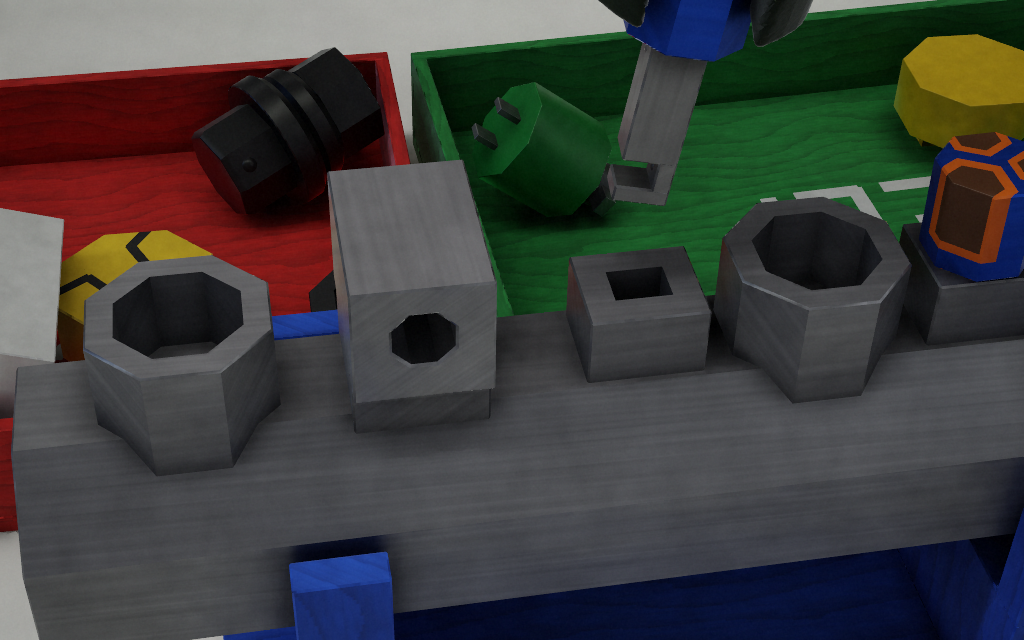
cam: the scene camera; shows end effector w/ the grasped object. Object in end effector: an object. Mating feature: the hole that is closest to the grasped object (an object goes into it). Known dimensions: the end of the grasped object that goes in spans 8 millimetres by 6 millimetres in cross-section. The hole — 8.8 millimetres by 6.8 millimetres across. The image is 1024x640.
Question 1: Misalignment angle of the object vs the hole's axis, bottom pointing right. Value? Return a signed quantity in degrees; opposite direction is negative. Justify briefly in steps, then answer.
Bottom at (635, 192)
20 mm back along its center line: (669, 71)
If it were straight, that would be at (645, 73)
The difference has a component of 23.5 px right
At about 7.37 px/mm, that's 23.5 / 7.37 = 3.2 mm
Its tail end leans asin(3.2 / 20) = 9° that way, so its bottom points left
=> -9
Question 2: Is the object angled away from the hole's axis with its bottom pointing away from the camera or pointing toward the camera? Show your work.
Bottom at (635, 192)
20 mm back along its center line: (669, 71)
If it were straight, that would be at (645, 73)
The difference has a component of 5.1 px away from the camera
At about 3.91 px/mm, that's 5.1 / 3.91 = 1.3 mm
Its tail end leans asin(1.3 / 20) = 4° that way, so its bottom points toward the camera
=> toward
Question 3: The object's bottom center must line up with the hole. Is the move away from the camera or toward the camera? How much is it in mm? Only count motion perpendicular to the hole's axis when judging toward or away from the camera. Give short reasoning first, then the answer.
Bottom at (635, 192), hole at (639, 283)
Gap along the axis ≈ 14.3 mm
Pushed straight in, it lands at (629, 269)
Its miss has a component of 12.6 px away from the camera
Scale that way ≈ 4.22 px/mm
Offset = 12.6 / 4.22 = 3.0 mm
=> 3.0 mm toward
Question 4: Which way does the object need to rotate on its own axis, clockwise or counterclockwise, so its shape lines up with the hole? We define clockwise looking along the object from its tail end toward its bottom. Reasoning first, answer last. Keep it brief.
Across its bottom, its midline runs from (608, 189) to (662, 195)
Matched to the hole, that would run from (609, 191) to (661, 193)
So it's rolled about 7° clockwise
=> counterclockwise
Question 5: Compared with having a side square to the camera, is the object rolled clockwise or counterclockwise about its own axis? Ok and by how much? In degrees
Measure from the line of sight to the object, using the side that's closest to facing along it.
16° counterclockwise
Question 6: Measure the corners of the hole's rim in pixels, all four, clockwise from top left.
(605, 272), (662, 266), (673, 294), (615, 300)
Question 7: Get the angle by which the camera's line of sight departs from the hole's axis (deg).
51
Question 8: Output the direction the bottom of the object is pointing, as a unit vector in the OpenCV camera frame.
[-0.18, 0.78, 0.60]
